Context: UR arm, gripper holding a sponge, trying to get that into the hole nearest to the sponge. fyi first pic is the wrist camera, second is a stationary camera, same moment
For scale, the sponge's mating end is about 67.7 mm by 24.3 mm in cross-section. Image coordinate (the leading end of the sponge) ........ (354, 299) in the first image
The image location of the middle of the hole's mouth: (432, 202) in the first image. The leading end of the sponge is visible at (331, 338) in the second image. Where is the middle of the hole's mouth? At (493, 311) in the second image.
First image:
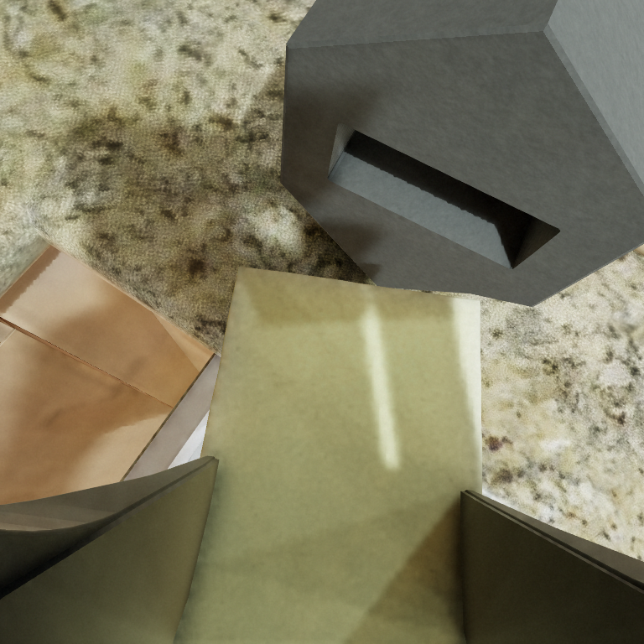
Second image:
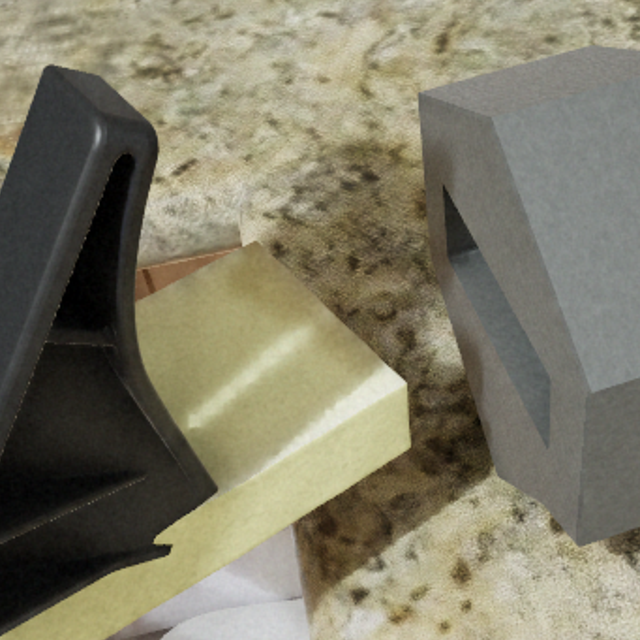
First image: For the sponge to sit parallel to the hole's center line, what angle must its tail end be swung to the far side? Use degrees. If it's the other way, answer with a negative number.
3

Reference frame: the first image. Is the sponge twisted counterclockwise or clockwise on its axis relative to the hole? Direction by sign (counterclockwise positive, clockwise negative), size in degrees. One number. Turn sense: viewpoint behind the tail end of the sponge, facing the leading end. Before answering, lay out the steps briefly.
Across its leading end, its midline runs from (242, 282) to (465, 315)
Matched to the hole, that would run from (241, 280) to (463, 317)
So it's rolled about 3° counterclockwise
So: 3

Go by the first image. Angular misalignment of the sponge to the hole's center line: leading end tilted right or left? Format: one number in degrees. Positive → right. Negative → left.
-19

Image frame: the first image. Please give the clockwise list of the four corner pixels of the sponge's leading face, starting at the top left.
(238, 263), (481, 299), (451, 328), (245, 299)

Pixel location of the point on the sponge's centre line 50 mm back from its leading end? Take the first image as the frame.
(336, 474)

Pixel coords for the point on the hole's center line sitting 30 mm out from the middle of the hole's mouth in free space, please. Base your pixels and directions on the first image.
(396, 278)

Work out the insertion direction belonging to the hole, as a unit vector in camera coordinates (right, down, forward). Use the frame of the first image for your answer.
[0.43, -0.85, 0.30]

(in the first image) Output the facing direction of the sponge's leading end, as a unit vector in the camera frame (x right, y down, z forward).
[0.12, -0.93, 0.36]

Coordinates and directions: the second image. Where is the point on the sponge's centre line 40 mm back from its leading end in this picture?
(197, 413)

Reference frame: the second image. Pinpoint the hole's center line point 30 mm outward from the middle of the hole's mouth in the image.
(383, 345)

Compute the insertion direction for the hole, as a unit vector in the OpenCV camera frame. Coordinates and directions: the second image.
[0.94, -0.29, 0.16]

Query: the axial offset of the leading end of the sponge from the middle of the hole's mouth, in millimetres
41.4 mm

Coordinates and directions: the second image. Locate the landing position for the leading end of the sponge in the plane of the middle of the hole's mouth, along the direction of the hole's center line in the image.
(481, 293)

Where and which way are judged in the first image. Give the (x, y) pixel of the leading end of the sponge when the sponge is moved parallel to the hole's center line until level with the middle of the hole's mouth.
(407, 193)

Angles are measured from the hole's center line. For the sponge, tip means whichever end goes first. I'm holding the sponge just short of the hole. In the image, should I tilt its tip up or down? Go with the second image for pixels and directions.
Down

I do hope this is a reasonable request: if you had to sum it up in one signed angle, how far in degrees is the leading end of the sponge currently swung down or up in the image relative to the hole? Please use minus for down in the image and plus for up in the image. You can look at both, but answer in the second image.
+12°
